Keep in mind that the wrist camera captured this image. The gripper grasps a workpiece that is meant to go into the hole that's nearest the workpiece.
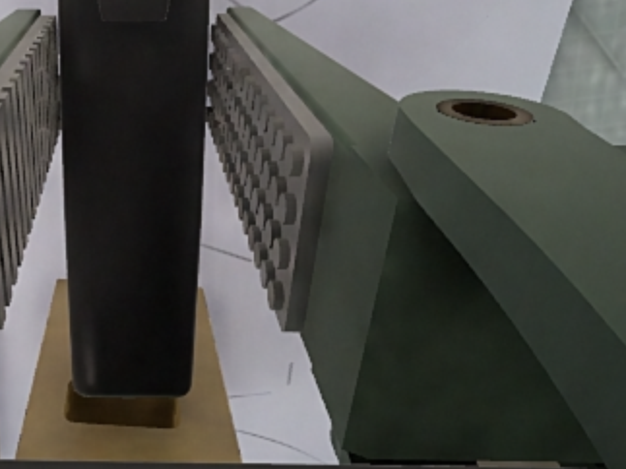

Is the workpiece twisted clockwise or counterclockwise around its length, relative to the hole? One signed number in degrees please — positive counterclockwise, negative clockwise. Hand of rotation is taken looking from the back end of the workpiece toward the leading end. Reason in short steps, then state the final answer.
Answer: Across its leading end, its midline runs from (75, 376) to (188, 376)
Matched to the hole, that would run from (75, 375) to (188, 376)
So it's rolled about 0°
=> 0
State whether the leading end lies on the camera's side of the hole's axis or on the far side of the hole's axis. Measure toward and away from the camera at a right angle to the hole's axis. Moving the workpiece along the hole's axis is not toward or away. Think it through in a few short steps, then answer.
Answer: Leading end at (131, 376), hole at (122, 402)
Gap along the axis ≈ 9.5 mm
Pushed straight in, it lands at (129, 406)
Its miss has a component of 3.9 px towards the camera
Scale that way ≈ 2.55 px/mm
Offset = 3.9 / 2.55 = 1.5 mm
=> camera's side
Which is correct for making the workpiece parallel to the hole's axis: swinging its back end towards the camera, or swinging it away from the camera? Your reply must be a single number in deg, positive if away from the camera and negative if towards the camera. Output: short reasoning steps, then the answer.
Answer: If it were straight, the workpiece would be seen about 53° from end-on
It's seen about 49° from end-on
Its back end leans 53 - 49 = 4° towards the camera, so its leading end points away from the camera
=> +4
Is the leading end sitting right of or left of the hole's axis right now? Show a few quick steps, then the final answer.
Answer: Leading end at (131, 376), hole at (122, 402)
Gap along the axis ≈ 9.5 mm
Pushed straight in, it lands at (129, 406)
Its miss has a component of 7.2 px right
Scale that way ≈ 3.88 px/mm
Offset = 7.2 / 3.88 = 1.9 mm
=> right
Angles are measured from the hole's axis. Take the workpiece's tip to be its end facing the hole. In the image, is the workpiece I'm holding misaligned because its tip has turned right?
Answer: Yes
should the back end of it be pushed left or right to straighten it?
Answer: right
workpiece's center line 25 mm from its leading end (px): (132, 293)
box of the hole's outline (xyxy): [62, 377, 182, 429]
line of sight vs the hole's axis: 51°
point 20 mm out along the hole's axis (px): (127, 336)
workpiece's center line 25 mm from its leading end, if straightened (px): (139, 288)
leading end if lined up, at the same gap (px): (124, 372)
